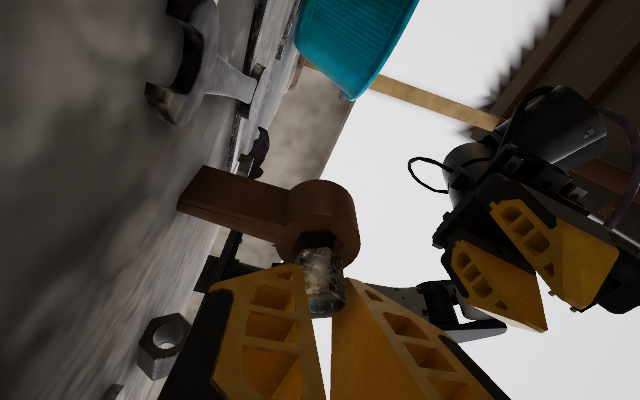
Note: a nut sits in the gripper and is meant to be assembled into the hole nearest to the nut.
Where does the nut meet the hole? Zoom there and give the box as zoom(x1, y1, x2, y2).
zoom(250, 200, 380, 330)
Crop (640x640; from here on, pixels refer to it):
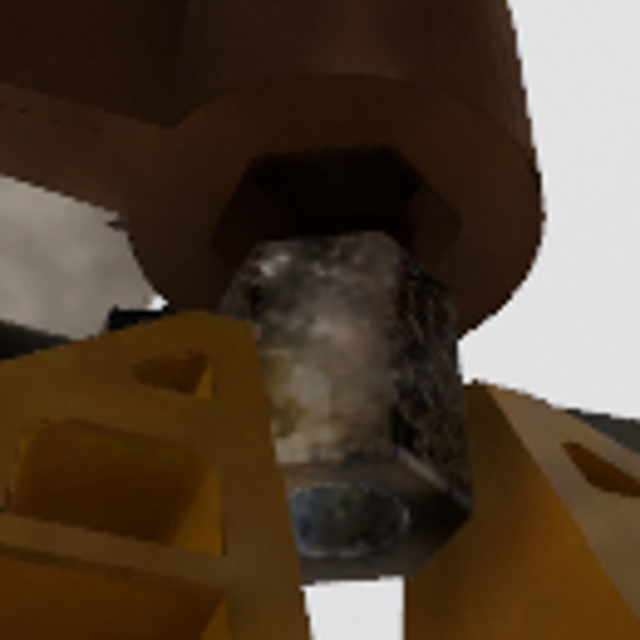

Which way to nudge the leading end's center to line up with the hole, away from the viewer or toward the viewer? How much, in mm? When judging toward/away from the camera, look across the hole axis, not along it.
5.7 mm toward

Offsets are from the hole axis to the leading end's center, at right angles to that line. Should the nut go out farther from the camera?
No

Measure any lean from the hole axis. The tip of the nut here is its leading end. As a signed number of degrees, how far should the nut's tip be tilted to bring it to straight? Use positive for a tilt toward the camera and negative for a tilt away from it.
-4°

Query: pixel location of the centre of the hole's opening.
(335, 233)

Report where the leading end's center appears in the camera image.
(333, 306)

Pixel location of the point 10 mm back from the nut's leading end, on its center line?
(335, 414)

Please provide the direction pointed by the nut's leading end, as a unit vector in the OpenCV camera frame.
[-0.02, -0.64, 0.77]

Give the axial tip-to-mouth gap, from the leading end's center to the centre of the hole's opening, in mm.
2.5

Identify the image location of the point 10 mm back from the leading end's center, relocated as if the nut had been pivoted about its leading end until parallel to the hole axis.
(332, 408)

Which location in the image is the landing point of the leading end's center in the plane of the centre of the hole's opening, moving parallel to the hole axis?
(333, 282)
